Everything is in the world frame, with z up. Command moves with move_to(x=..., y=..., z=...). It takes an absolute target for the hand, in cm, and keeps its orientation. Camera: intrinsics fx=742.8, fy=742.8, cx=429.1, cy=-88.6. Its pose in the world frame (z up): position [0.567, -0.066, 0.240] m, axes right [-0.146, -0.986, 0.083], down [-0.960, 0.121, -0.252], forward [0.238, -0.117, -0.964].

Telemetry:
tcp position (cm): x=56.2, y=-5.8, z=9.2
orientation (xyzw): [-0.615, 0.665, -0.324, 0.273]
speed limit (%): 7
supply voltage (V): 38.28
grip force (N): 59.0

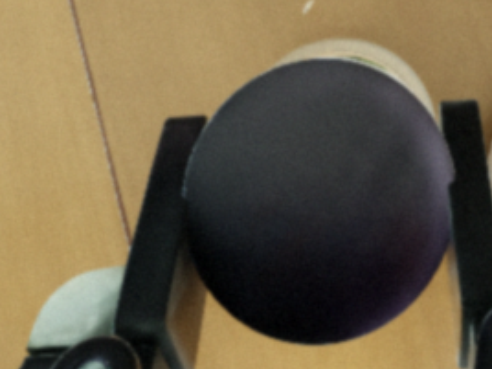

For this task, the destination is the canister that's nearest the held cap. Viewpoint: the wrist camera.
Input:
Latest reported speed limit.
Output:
7%
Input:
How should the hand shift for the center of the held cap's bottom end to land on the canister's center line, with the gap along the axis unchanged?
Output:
move_to(x=56.9, y=-6.0, z=9.2)
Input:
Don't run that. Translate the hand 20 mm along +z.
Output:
move_to(x=56.2, y=-5.8, z=11.2)
